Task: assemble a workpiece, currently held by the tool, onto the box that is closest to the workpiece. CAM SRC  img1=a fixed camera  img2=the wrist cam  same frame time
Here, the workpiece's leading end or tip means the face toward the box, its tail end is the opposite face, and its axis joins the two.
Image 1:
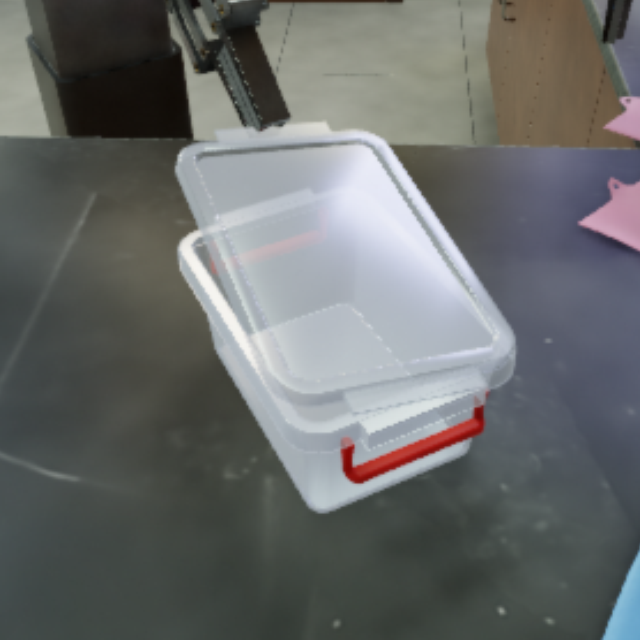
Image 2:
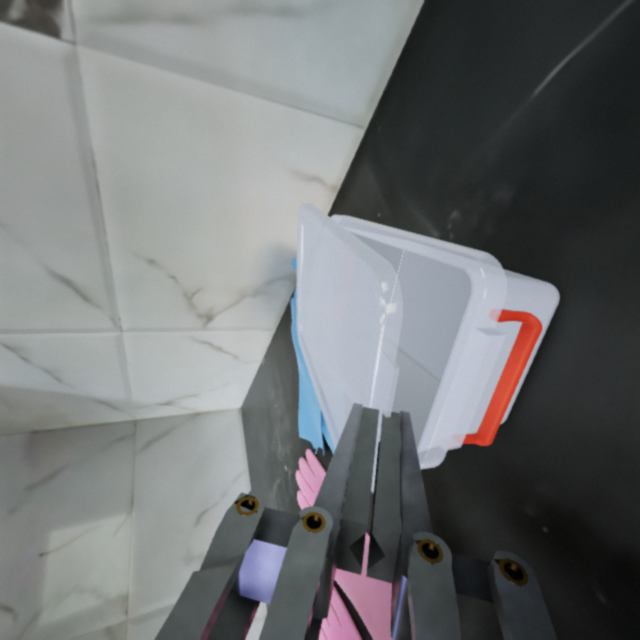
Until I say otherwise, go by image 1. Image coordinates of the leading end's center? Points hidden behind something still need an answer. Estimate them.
[334, 252]

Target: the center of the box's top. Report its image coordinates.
[333, 290]

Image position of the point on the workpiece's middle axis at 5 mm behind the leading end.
[336, 246]

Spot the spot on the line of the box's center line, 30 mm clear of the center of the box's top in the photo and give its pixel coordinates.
[333, 250]

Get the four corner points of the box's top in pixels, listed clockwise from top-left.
[164, 229], [352, 173], [542, 365], [307, 458]

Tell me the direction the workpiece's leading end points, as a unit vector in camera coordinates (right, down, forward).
[-0.17, 0.65, 0.74]

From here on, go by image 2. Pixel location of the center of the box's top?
[361, 318]

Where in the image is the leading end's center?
[331, 321]

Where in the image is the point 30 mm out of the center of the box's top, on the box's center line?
[327, 318]

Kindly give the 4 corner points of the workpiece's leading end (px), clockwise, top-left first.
[306, 199], [410, 277], [369, 509], [304, 336]

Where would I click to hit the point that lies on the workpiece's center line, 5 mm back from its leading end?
[324, 321]

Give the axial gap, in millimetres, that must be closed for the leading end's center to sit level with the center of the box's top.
26.9 mm

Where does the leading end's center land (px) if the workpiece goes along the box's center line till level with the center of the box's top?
[361, 321]

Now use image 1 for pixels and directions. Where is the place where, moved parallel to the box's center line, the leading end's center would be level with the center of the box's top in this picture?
[334, 288]

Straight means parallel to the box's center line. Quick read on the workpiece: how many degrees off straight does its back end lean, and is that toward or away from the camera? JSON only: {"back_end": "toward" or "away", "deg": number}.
{"back_end": "toward", "deg": 5}

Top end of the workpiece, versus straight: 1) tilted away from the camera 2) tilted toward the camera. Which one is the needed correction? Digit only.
1

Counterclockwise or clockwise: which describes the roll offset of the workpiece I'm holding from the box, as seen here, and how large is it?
Clockwise, 4°.

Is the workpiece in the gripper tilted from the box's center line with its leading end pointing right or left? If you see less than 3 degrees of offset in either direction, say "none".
left

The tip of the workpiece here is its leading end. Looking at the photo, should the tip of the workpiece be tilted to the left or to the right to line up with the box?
To the right.

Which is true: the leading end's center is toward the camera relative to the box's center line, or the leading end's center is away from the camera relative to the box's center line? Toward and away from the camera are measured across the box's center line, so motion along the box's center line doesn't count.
away

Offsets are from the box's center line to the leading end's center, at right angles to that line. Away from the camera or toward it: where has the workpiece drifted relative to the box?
Away from it
